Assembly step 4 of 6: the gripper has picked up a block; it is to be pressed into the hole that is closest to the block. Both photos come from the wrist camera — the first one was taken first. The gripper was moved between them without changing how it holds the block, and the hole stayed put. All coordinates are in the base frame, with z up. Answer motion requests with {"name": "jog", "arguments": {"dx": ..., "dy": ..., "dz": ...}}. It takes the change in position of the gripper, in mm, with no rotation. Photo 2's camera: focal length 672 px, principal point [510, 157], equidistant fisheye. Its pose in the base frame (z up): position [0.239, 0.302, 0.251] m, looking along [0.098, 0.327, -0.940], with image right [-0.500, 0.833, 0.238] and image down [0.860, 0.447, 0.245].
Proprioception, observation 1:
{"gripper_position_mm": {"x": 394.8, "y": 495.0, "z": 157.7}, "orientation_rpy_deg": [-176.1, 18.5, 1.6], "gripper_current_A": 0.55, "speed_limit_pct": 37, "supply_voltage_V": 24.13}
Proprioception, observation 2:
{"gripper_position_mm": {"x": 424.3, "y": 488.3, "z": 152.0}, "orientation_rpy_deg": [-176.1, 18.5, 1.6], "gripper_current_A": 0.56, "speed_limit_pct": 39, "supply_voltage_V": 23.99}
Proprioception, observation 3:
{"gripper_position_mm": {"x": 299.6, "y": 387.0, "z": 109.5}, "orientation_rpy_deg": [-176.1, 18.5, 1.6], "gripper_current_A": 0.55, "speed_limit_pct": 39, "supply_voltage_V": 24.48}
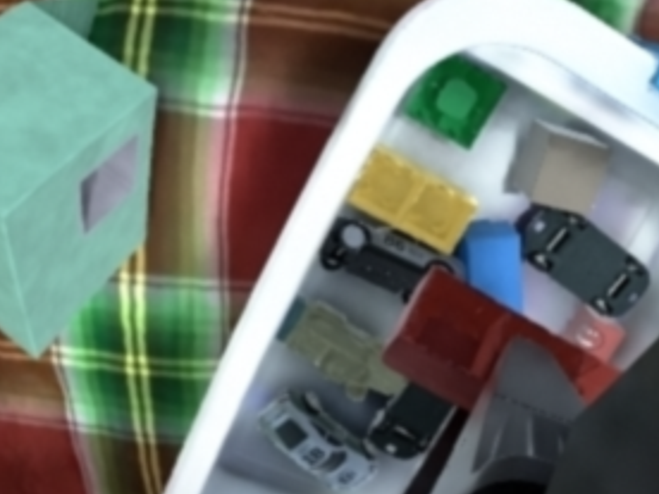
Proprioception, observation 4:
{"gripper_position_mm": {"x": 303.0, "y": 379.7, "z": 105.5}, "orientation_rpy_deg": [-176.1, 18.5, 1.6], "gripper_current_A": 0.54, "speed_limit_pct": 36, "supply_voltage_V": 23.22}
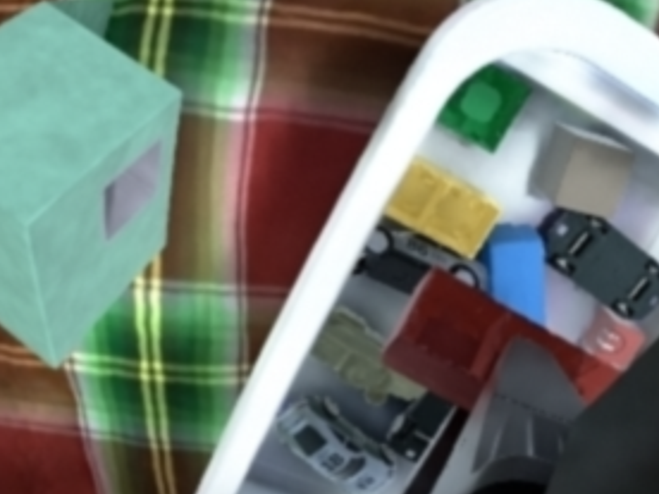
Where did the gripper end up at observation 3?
{"x": 299.6, "y": 387.0, "z": 109.5}

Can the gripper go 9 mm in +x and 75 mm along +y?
{"name": "jog", "arguments": {"dx": 9.0, "dy": 75.0, "dz": 0.0}}
